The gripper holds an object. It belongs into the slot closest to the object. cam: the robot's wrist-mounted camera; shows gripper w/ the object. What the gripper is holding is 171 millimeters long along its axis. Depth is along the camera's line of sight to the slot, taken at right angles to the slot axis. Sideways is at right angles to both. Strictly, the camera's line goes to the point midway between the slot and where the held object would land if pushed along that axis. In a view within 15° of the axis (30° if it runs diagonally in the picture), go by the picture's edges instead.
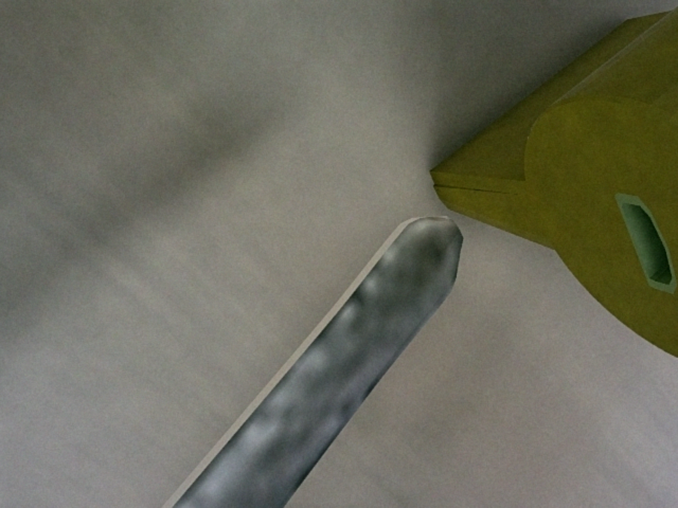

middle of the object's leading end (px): x=452, y=228
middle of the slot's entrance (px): x=650, y=245
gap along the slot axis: 19 mm
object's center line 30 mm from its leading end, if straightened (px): x=225, y=411
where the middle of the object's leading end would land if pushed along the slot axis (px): x=574, y=131
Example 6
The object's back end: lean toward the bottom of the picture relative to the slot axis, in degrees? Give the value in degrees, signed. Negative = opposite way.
12
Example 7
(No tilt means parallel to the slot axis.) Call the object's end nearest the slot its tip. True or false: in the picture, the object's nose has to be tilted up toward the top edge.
False
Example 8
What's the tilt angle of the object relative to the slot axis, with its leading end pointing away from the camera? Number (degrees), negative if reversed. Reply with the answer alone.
11
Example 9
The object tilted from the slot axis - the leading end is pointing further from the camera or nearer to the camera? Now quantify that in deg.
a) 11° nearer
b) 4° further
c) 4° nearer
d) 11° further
d
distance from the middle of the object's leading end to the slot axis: 16 mm
